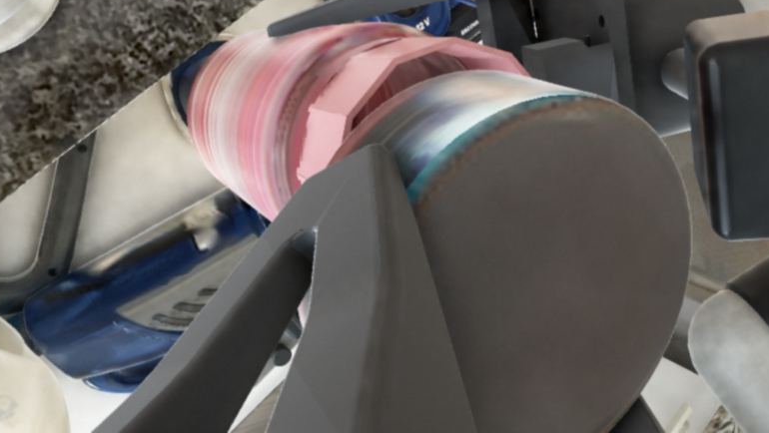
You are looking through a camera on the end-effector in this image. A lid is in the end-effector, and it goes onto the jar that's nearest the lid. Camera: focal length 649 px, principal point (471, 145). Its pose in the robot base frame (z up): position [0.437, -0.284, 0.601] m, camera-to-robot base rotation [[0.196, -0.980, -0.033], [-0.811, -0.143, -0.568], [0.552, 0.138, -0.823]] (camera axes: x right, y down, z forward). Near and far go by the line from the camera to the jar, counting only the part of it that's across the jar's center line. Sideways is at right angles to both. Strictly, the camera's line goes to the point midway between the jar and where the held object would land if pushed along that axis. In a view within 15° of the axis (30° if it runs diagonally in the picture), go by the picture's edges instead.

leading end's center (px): (466, 245)
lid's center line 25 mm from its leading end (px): (548, 302)
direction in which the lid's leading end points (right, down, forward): [-0.50, -0.22, 0.84]
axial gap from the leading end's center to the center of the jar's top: 22.1 mm
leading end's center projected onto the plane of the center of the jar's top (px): (409, 217)
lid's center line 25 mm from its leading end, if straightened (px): (555, 288)

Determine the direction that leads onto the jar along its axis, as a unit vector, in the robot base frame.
[0.00, 0.00, -1.00]

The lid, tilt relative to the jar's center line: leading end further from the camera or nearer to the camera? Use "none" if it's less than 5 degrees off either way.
none

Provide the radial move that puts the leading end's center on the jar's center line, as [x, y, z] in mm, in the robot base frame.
[11.3, -10.4, 0.0]

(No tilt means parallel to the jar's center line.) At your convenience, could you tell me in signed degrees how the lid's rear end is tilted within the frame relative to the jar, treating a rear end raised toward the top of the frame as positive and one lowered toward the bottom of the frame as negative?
-5°

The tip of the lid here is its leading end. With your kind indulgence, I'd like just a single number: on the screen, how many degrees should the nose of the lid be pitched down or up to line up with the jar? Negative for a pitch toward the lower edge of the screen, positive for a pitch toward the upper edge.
-5°

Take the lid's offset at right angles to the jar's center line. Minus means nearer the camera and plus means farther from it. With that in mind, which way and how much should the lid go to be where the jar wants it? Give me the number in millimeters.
+7.7 mm

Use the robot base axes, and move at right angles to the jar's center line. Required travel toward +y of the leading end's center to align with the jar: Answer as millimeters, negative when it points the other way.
-10.4
